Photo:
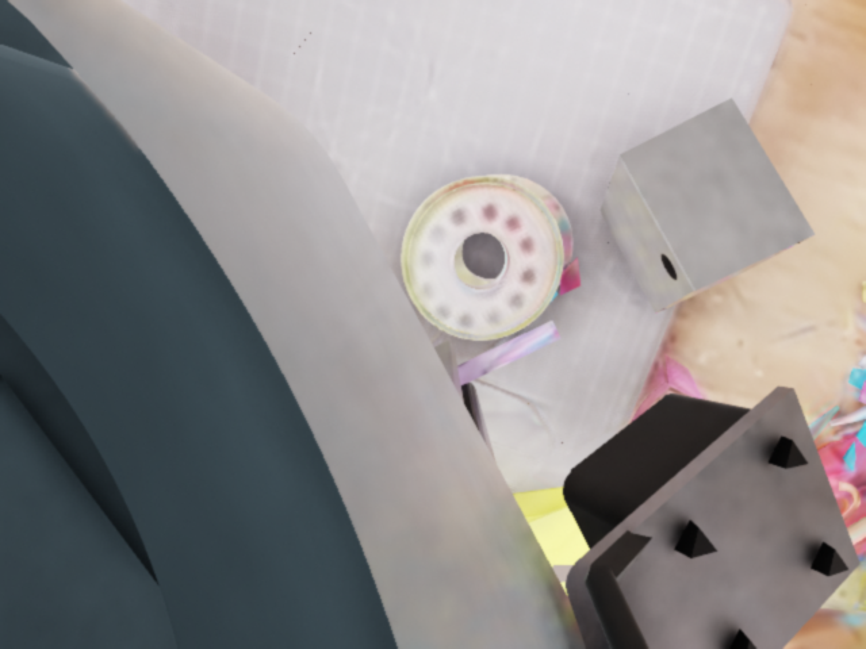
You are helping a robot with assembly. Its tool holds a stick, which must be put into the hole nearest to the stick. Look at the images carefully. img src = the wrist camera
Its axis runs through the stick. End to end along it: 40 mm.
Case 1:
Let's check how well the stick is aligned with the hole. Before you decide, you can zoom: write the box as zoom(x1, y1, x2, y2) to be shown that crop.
zoom(450, 220, 780, 550)
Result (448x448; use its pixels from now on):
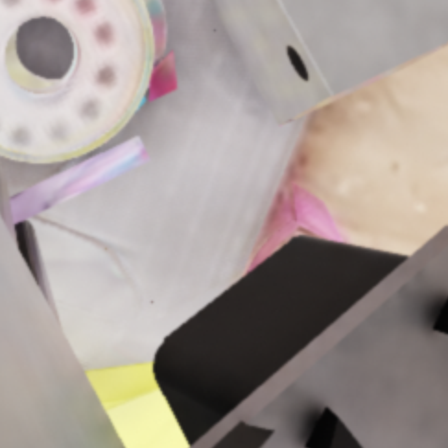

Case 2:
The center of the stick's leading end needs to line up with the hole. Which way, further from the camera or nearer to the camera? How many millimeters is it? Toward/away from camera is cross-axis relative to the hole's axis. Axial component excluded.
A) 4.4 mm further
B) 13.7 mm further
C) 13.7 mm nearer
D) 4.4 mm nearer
A

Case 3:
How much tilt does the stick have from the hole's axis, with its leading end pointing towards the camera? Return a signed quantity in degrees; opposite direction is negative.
1

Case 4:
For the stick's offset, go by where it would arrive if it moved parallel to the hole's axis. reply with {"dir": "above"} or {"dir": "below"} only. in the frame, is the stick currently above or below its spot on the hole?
{"dir": "below"}

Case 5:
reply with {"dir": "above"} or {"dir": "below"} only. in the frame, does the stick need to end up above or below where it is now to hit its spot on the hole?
{"dir": "above"}

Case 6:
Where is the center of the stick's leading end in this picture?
(144, 148)

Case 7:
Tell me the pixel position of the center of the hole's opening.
(297, 63)

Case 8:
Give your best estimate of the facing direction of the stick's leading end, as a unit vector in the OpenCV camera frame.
[0.89, -0.44, -0.14]

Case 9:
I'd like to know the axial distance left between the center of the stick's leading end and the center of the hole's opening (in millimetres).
36.6

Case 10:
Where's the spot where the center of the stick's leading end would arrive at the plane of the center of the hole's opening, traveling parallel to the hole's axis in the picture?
(308, 70)

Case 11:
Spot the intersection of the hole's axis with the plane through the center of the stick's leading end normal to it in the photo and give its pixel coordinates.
(138, 139)
